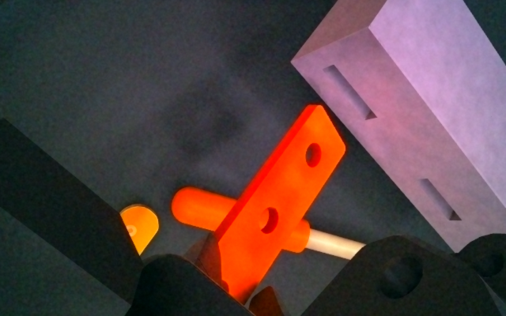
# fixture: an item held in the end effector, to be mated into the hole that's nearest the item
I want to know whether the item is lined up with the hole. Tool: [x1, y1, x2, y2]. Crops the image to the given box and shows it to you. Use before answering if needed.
[170, 0, 480, 310]
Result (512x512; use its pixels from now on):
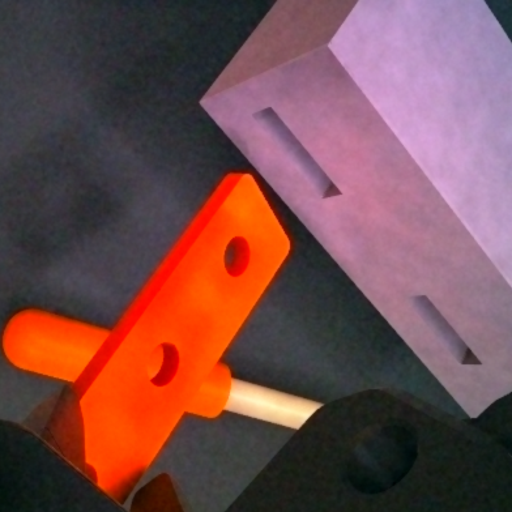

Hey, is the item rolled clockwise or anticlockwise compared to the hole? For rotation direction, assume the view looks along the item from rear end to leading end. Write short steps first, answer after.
Across its leading end, its midline runs from (242, 169) to (283, 244)
Matched to the hole, that would run from (230, 170) to (294, 244)
So it's rolled about 17° clockwise
So: clockwise

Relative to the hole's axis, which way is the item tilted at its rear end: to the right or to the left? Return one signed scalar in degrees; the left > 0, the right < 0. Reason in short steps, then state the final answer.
Leading end at (263, 208)
50 mm back along its center line: (166, 348)
If it were straight, that would be at (170, 349)
The difference has a component of 4.2 px to the left
At about 3.98 px/mm, that's 4.2 / 3.98 = 1.1 mm
Its rear end leans asin(1.1 / 50) = 1° that way, so its leading end points to the right
So: 1

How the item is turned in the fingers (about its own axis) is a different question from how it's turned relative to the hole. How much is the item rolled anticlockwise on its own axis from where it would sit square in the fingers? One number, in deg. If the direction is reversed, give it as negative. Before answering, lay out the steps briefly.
Across its leading end, its midline runs from (242, 169) to (283, 244)
Square in the fingers, that would run from (230, 170) to (295, 244)
So it's rolled about 18° clockwise
So: -18

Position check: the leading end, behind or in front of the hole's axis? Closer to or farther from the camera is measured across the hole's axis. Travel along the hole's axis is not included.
behind

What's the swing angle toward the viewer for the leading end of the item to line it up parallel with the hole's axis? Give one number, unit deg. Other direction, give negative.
-1
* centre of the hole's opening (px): (297, 154)
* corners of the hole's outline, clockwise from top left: (250, 114), (270, 106), (342, 194), (321, 198)
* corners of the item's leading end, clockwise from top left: (233, 169), (250, 170), (292, 245), (275, 243)
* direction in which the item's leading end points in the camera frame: [0.56, -0.73, 0.39]
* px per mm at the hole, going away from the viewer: 2.3
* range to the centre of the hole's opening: 21.7 cm

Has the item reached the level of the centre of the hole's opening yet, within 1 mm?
no
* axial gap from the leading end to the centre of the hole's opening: 13.9 mm
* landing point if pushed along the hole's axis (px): (286, 173)
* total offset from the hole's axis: 10.2 mm
